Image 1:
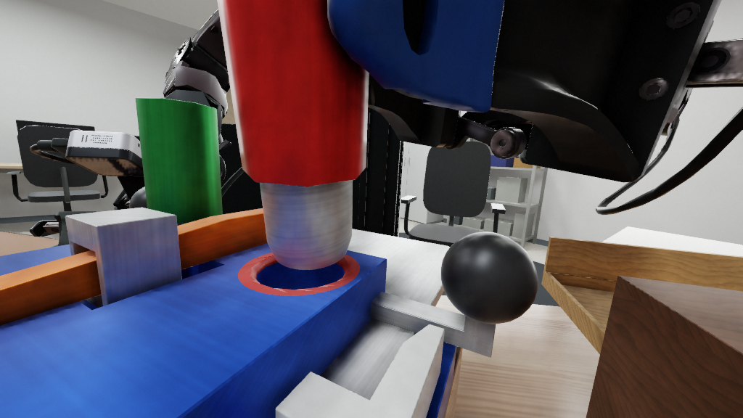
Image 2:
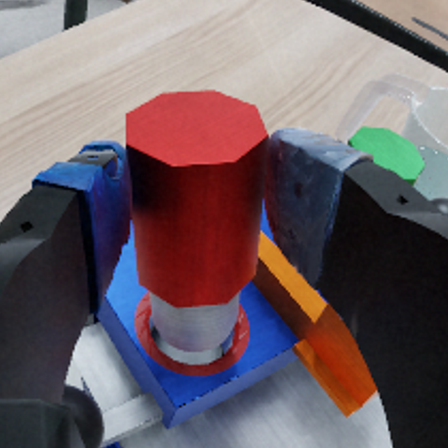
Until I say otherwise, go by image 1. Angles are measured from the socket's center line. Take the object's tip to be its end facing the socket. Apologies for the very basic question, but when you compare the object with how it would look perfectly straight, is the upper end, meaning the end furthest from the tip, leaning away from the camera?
No
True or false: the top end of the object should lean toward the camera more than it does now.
False
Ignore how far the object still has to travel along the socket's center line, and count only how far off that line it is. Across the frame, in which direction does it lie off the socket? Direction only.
right
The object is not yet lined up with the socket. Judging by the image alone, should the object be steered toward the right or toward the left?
Toward the left
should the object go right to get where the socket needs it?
no
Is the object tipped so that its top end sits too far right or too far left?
left
